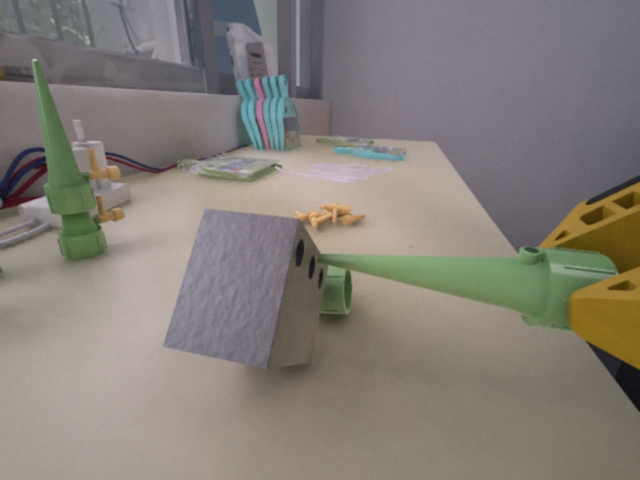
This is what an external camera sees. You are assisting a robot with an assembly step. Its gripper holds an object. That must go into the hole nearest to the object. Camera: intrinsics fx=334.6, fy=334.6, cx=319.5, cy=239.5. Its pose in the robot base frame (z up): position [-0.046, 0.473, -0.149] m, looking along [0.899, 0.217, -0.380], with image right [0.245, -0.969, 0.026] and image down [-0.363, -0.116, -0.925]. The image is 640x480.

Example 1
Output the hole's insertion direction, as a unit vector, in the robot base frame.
[0.00, 1.00, 0.00]

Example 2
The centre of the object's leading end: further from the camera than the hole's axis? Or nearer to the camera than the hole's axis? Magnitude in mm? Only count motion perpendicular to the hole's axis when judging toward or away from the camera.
nearer, 1 mm

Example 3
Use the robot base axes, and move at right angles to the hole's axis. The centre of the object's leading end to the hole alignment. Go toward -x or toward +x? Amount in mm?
-x, 1 mm

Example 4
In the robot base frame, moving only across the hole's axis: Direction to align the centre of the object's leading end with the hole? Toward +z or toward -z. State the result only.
-z

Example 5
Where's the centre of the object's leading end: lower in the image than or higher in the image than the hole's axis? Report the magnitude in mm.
higher, 4 mm
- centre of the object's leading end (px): (315, 257)
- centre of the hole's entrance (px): (311, 267)
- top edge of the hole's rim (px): (313, 255)
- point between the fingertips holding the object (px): (549, 284)
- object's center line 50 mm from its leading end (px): (437, 274)
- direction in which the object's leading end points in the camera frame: [-0.97, -0.12, 0.22]
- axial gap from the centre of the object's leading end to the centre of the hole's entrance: 1 mm
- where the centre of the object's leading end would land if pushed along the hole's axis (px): (312, 257)
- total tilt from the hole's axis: 0°
